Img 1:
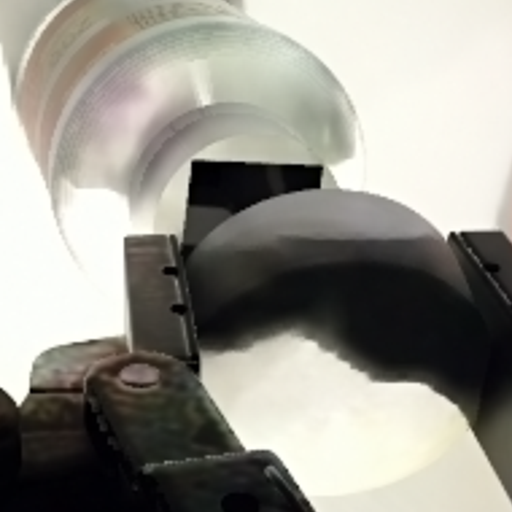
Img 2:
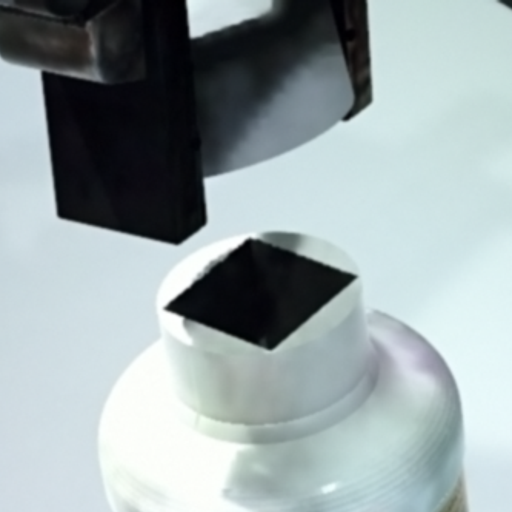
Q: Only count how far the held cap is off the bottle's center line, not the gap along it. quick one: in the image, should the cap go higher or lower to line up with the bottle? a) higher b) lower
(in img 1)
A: a

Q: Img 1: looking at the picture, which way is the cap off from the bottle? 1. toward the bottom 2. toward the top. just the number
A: 1

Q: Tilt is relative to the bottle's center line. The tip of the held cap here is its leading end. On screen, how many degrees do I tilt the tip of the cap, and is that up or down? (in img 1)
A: 15°, down

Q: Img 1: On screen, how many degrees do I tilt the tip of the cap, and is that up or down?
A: 15°, down

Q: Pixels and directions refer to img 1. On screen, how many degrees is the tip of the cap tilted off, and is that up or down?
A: 15°, up

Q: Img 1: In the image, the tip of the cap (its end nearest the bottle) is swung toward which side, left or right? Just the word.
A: right

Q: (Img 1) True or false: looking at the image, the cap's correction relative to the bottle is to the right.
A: False

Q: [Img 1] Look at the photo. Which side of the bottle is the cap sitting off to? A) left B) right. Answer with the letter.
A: B

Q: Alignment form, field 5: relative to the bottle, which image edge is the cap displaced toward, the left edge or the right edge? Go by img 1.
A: Right edge
